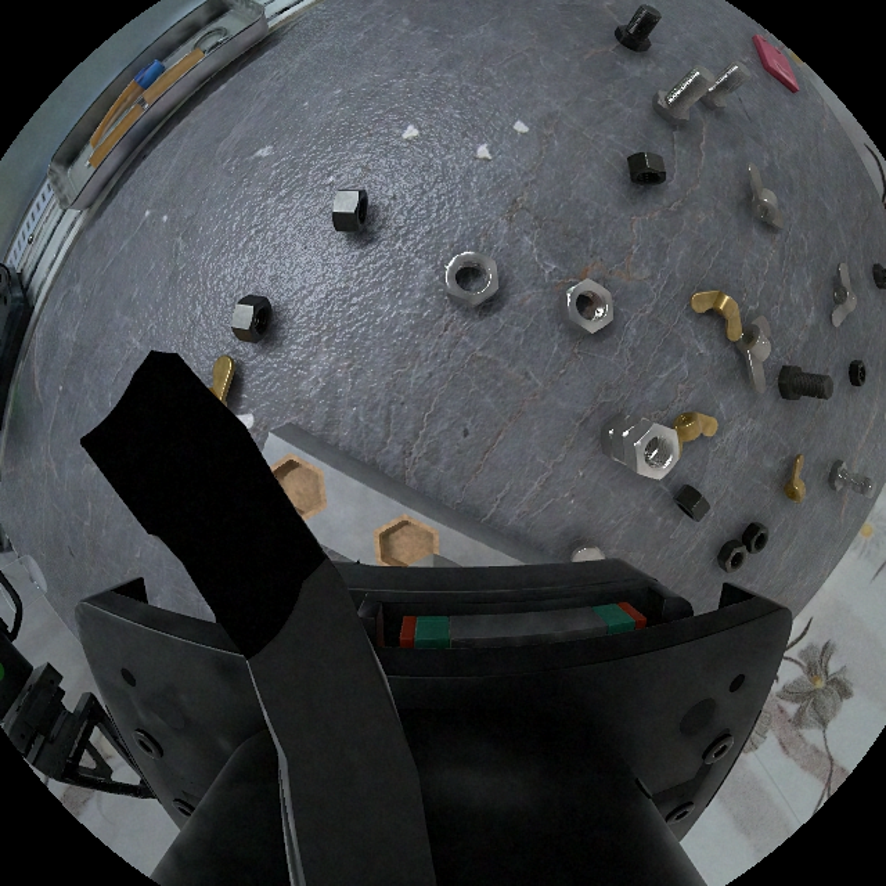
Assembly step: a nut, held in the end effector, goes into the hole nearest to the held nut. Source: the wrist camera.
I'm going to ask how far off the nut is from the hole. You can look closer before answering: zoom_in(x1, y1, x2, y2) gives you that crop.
zoom_in(330, 420, 550, 640)
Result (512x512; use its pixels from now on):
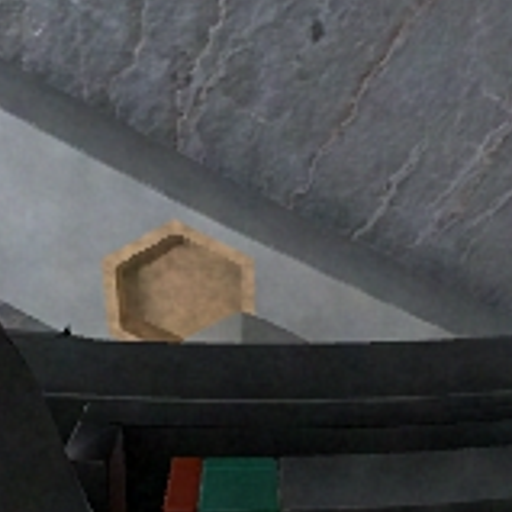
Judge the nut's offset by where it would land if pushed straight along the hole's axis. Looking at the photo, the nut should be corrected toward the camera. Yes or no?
No
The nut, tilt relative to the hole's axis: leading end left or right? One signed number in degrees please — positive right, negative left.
0
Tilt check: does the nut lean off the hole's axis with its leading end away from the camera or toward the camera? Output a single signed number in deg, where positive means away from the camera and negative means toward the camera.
2
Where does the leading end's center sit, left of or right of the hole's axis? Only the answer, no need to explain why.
Right
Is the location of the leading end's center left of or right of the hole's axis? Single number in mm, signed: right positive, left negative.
13
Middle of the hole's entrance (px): (179, 298)
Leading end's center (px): (244, 377)
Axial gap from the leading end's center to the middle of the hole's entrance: 30 mm
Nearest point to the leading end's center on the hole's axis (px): (164, 383)
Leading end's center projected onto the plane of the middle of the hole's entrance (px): (246, 292)
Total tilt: 2°
